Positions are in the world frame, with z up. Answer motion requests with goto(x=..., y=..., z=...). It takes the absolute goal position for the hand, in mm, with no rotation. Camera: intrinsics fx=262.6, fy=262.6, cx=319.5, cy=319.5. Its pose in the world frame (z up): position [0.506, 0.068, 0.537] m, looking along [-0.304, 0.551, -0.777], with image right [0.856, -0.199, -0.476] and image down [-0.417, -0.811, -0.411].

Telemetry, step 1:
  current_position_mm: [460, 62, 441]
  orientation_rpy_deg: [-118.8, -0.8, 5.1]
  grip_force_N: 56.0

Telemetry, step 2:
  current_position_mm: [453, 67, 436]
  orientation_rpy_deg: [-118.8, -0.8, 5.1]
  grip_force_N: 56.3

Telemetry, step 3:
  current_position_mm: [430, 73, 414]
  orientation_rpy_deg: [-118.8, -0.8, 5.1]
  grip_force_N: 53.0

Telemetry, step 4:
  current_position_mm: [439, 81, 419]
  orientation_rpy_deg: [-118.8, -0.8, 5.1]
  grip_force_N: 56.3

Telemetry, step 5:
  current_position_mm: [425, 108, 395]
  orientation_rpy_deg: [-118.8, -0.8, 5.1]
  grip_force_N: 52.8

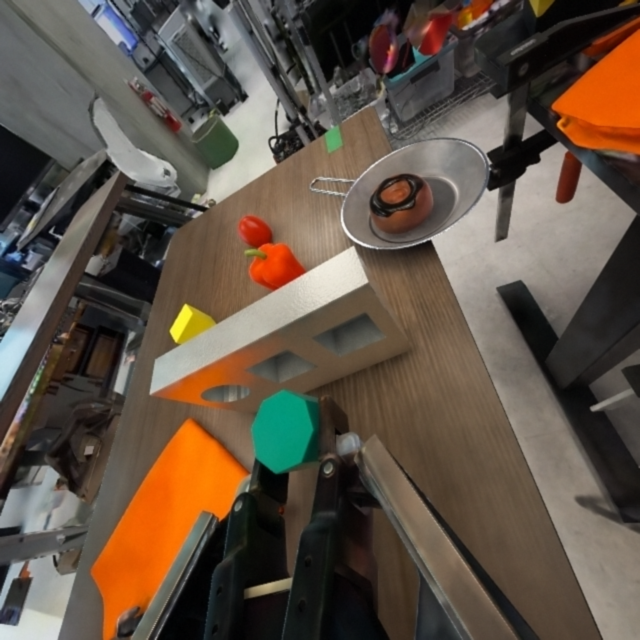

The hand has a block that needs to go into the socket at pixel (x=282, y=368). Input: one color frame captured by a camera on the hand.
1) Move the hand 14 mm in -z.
goto(x=425, y=108, z=381)
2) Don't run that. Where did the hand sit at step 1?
[460, 62, 441]
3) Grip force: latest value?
52.8 N
